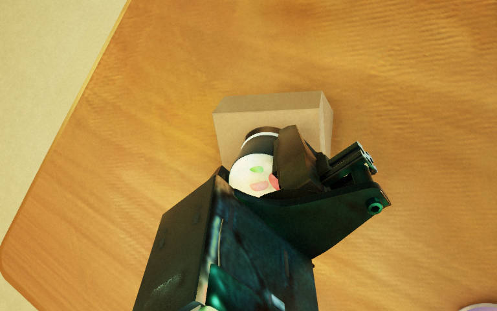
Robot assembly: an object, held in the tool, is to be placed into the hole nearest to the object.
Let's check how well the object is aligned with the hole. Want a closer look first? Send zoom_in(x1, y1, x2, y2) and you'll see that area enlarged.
zoom_in(200, 90, 330, 220)
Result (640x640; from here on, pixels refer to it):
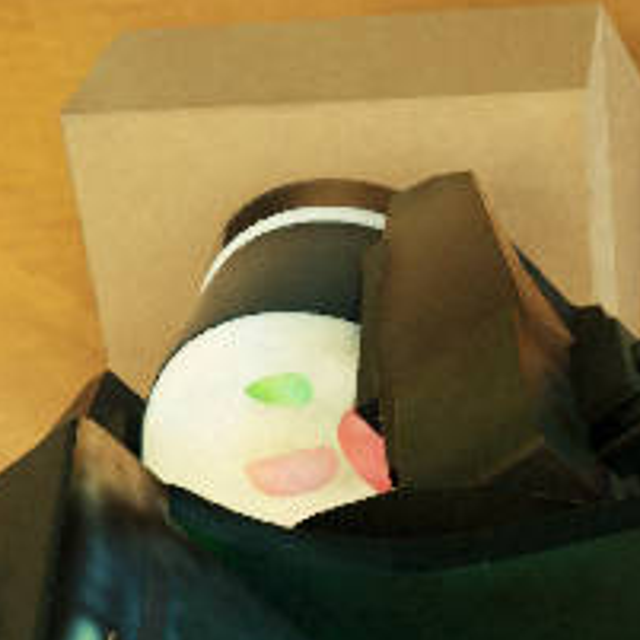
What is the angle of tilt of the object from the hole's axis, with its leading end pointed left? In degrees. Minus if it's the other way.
+1
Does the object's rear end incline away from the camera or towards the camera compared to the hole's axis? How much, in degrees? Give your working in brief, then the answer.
If it were straight, the object would be seen about 32° from end-on
It's seen about 27° from end-on
Its rear end leans 32 - 27 = 5° towards the camera, so its leading end points away from the camera
Final answer: towards, 5 deg
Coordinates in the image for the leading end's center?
[352, 347]
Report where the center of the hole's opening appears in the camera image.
[359, 325]
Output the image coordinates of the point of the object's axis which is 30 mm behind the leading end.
[312, 489]
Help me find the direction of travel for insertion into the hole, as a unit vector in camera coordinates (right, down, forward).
[0.21, -0.49, 0.84]
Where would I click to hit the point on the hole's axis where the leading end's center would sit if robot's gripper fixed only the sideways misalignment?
[353, 345]
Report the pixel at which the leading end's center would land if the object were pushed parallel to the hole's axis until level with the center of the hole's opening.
[358, 327]
